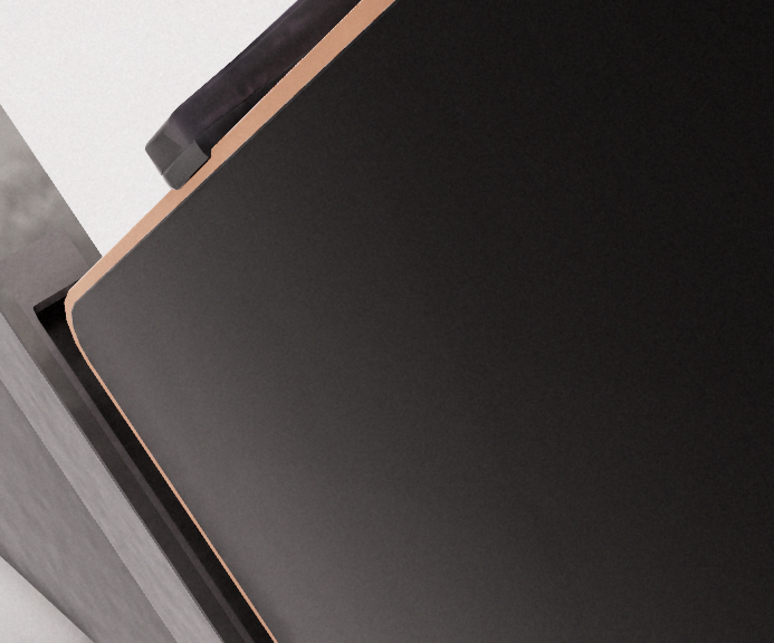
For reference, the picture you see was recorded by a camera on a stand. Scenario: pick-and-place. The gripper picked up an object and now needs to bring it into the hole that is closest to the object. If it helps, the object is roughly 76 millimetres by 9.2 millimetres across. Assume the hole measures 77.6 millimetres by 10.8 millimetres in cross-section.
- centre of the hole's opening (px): (194, 493)
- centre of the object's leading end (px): (212, 501)
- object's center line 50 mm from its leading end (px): (374, 456)
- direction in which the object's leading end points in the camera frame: [-0.41, 0.24, 0.88]
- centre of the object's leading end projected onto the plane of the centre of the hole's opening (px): (194, 507)
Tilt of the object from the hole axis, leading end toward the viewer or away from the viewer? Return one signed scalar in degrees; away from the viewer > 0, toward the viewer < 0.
-0.8
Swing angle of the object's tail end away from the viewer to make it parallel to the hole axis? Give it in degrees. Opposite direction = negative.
-0.8
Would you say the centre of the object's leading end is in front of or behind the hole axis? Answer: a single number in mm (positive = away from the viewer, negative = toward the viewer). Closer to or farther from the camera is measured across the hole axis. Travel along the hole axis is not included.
-0.7
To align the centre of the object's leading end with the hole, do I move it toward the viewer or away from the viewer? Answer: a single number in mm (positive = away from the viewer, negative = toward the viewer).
0.7
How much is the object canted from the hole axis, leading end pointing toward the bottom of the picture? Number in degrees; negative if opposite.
-0.9
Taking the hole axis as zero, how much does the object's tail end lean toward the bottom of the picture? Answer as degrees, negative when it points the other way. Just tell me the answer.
0.9
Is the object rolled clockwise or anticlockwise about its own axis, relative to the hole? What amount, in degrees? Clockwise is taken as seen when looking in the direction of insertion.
anticlockwise, 0.4 degrees
